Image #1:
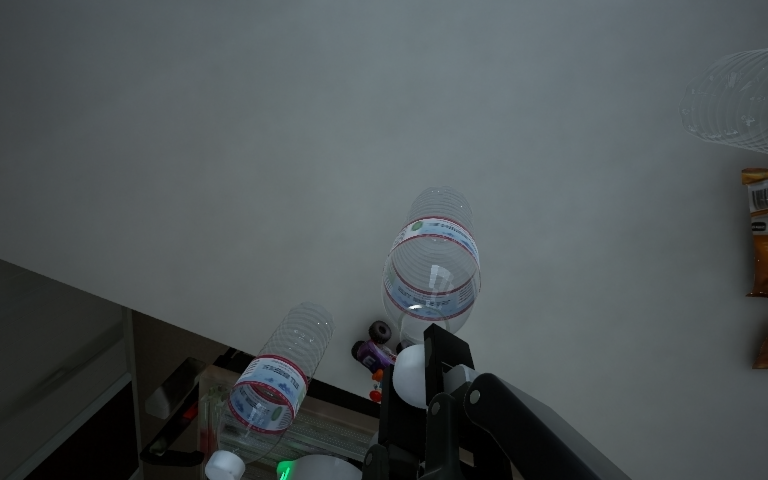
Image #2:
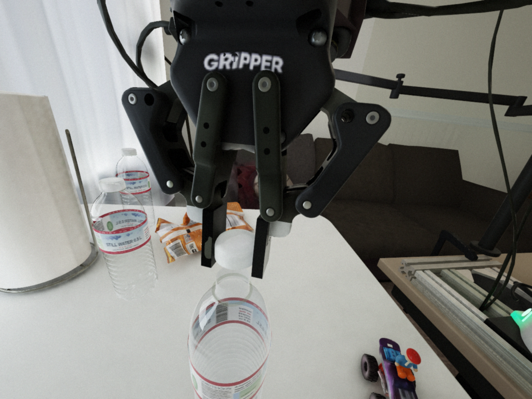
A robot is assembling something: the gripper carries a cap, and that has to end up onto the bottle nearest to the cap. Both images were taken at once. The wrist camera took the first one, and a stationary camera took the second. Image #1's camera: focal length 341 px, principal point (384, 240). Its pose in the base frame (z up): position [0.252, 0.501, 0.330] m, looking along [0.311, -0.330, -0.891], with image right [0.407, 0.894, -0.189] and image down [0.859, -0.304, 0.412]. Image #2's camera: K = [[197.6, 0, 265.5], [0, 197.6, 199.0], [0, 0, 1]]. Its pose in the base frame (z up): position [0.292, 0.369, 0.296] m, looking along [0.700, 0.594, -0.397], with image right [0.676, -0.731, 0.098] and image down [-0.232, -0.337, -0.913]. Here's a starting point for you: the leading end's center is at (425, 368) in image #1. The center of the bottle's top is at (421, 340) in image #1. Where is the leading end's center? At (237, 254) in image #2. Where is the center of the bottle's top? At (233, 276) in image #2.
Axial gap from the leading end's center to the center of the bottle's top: 15.2 mm
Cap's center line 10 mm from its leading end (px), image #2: (237, 242)
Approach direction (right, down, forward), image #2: [-0.10, 0.91, 0.40]
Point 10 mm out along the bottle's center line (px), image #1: (419, 354)
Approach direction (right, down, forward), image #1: [0.19, -0.41, 0.89]

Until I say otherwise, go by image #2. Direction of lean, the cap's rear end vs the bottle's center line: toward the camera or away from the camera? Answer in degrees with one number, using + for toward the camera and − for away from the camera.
0.9

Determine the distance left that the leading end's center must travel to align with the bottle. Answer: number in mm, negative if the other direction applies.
1.9

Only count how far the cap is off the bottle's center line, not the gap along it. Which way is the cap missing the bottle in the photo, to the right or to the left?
It's missing it to the right.
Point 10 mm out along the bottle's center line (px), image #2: (233, 265)
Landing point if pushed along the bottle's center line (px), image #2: (236, 272)
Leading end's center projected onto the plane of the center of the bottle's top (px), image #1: (427, 345)
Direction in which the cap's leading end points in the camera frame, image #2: [-0.08, 0.91, 0.41]

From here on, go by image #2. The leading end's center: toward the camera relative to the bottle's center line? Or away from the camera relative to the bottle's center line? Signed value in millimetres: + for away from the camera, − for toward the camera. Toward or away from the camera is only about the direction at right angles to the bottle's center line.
4.0

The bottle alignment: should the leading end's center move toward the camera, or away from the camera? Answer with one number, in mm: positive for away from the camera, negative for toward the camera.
-4.0
